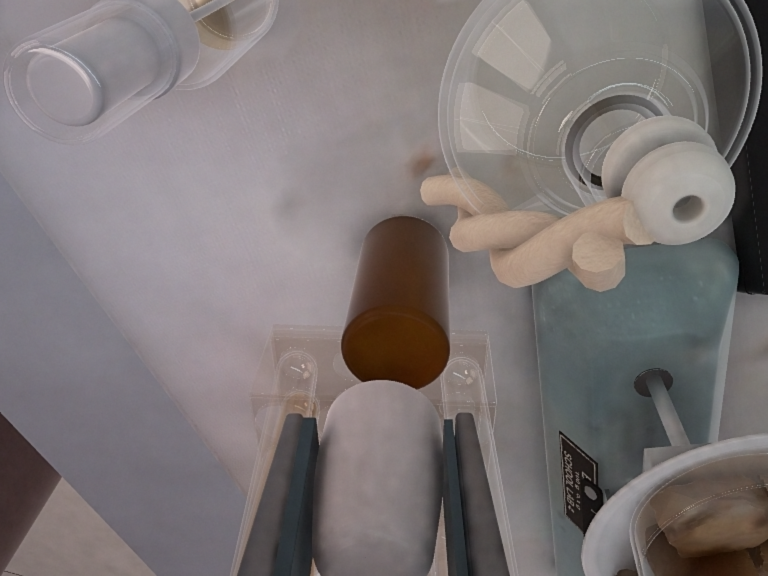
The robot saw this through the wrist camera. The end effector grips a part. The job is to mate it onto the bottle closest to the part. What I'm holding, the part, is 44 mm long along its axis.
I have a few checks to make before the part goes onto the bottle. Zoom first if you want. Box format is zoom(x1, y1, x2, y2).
zoom(80, 126, 530, 576)
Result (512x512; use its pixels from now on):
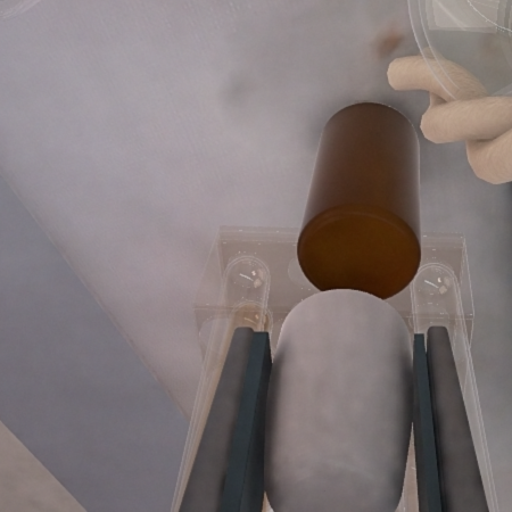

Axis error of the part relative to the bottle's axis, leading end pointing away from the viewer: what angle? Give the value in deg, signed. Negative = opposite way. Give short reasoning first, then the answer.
Leading end at [345, 343]
30 mm back along its center line: [336, 444]
If it were straight, that would be at [335, 460]
The difference has a component of 14.2 px toward the viewer
At about 3.33 px/mm, that's 14.2 / 3.33 = 4.3 mm
Its rear end leans asin(4.3 / 30) = 8° that way, so its leading end points away from the viewer
=> 8

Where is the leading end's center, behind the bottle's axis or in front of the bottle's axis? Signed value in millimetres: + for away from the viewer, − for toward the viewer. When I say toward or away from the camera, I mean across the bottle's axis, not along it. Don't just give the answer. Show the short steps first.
Leading end at [345, 343], bottle at [359, 261]
Gap along the axis ≈ 25.2 mm
Pushed straight on, it lands at [351, 270]
Its miss has a component of 9.1 px away from the viewer
Scale that way ≈ 3.05 px/mm
Offset = 9.1 / 3.05 = 3.0 mm
=> 3.0
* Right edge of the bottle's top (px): [418, 266]
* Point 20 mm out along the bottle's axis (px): [355, 317]
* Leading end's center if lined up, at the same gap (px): [353, 334]
